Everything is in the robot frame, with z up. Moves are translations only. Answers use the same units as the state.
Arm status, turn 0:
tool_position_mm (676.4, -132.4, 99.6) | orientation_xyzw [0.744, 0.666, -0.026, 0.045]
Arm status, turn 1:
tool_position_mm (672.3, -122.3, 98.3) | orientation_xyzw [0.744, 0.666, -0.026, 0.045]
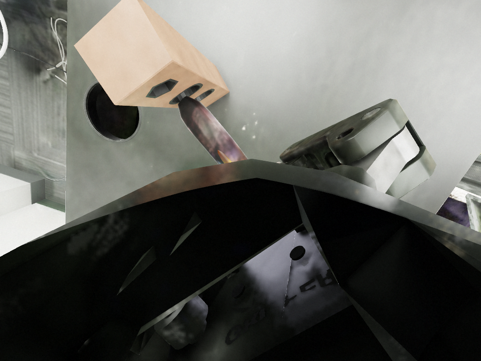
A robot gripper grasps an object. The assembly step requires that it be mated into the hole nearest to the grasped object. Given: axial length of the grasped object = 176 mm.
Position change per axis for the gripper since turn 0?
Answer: (-4.1, 10.1, -1.3)

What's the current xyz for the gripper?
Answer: (672.3, -122.3, 98.3)
